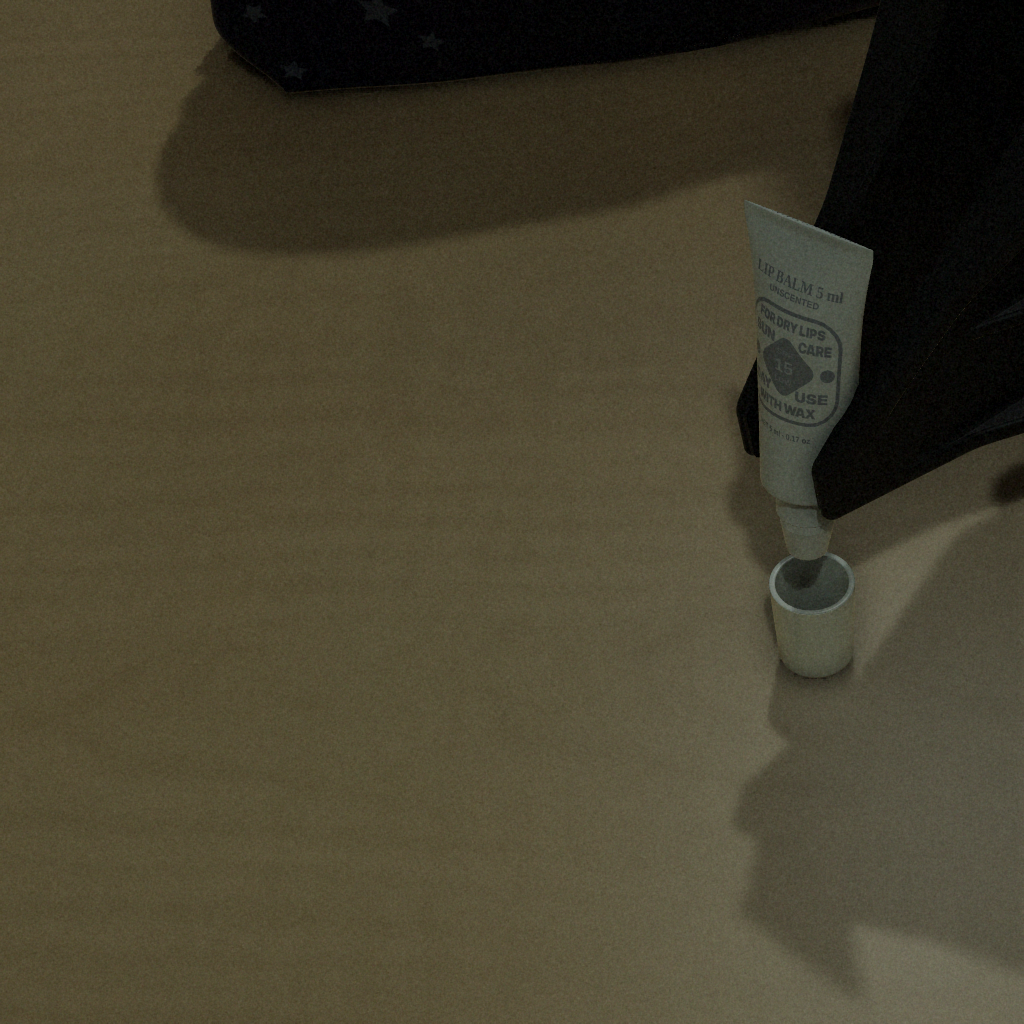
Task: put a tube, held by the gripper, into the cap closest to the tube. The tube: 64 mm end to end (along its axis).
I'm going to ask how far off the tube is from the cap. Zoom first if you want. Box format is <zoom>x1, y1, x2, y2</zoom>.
<zoom>590, 370, 920, 700</zoom>
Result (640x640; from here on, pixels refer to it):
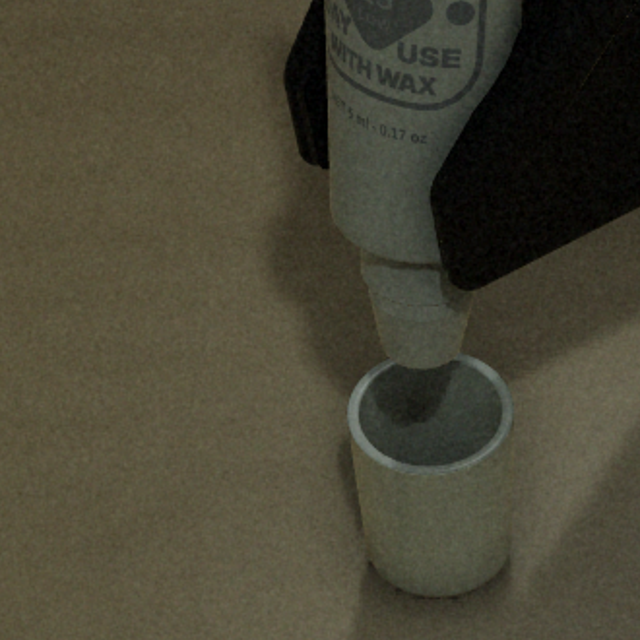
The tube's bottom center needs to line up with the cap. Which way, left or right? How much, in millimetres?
0 mm
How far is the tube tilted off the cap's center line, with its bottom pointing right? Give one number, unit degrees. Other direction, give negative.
-3.5
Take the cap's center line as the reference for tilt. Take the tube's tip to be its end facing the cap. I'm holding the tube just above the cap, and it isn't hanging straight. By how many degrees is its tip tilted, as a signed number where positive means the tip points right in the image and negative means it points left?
-3.5°
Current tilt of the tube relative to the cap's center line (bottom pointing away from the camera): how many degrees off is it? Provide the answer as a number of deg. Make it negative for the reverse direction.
-8.4
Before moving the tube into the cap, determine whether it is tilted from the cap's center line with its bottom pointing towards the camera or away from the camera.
towards
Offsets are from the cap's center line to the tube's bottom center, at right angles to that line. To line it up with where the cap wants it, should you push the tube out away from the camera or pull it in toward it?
Push out
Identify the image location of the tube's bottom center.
[421, 348]
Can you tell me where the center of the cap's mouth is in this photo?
[430, 411]
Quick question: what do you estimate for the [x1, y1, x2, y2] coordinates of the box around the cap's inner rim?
[358, 358, 501, 465]
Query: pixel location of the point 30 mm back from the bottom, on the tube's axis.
[422, 70]
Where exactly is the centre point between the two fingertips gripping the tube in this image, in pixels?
[377, 183]
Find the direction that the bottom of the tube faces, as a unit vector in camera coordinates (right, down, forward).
[0.08, 0.78, 0.62]
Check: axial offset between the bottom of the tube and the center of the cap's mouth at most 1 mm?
no
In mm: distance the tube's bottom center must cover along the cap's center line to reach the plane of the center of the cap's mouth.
15 mm
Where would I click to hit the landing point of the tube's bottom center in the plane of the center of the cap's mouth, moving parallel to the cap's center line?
[429, 457]
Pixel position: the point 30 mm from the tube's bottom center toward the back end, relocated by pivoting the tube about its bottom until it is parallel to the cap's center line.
[402, 106]
